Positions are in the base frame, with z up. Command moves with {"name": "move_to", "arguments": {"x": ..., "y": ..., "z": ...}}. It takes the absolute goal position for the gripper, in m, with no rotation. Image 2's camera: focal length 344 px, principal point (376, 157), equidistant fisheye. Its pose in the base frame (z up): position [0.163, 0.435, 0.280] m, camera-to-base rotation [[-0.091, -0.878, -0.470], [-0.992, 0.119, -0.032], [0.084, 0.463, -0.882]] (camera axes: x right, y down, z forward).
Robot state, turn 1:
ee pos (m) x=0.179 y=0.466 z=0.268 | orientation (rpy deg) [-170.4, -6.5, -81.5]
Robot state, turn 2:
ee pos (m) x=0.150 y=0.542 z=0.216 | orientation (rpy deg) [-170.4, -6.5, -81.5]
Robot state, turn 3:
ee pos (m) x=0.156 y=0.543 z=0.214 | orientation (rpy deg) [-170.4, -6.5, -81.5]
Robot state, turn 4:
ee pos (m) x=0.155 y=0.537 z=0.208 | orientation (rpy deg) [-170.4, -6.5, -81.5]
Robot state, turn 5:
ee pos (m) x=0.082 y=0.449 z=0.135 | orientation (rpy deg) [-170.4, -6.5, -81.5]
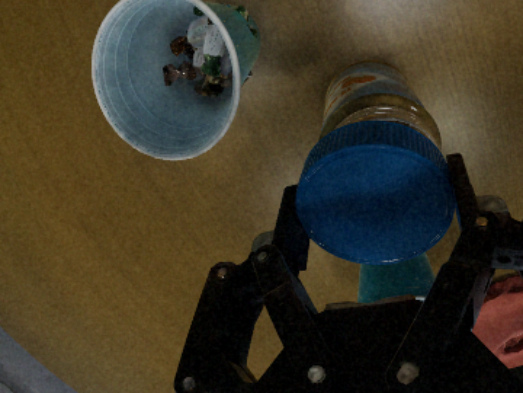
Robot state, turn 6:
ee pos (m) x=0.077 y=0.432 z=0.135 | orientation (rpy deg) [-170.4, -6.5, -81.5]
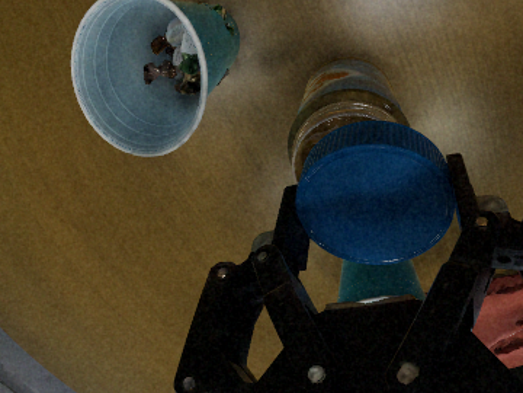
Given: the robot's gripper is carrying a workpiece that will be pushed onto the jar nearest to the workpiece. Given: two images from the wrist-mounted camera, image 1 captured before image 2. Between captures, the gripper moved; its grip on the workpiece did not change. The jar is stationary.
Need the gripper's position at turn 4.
x=0.155 y=0.537 z=0.208
